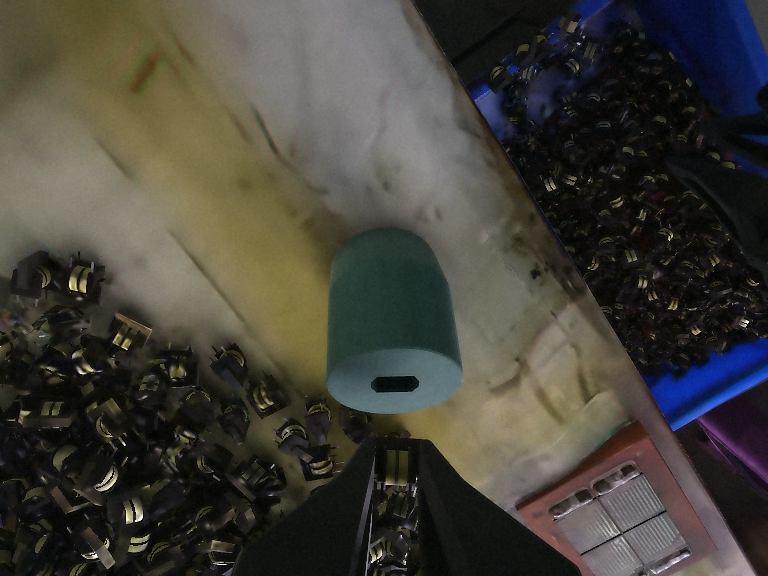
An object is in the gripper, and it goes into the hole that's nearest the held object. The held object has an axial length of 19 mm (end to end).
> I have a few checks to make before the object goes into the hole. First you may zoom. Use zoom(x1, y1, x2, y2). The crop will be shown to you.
zoom(270, 370, 460, 560)
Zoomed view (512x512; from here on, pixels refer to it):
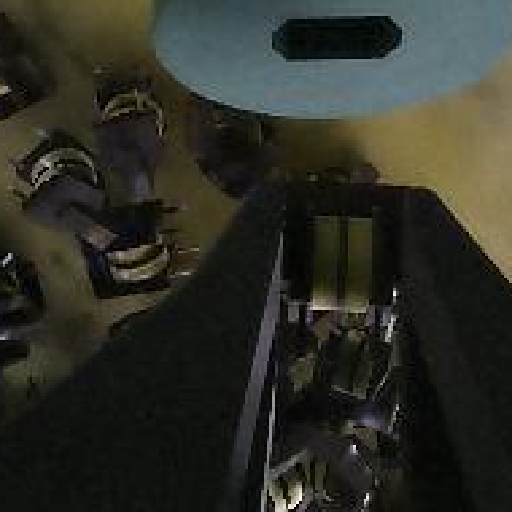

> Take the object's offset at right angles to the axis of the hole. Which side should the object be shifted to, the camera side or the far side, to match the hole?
The camera side, 5.4 mm.

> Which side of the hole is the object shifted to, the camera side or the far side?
The far side, 5.4 mm.

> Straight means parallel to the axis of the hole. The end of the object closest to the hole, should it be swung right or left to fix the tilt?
It should be swung left.

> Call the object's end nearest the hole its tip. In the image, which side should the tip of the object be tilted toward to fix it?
Left

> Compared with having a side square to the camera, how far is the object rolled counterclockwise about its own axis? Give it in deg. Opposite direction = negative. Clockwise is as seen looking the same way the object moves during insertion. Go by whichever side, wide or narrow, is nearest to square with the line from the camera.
-2

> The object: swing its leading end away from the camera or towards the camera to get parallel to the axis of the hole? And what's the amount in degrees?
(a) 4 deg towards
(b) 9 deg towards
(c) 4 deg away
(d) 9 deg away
c

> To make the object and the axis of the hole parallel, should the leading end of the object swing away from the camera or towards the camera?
away
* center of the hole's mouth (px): [336, 39]
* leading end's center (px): [343, 186]
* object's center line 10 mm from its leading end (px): [340, 273]
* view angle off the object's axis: 72 deg
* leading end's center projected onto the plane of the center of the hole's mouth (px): [335, 59]
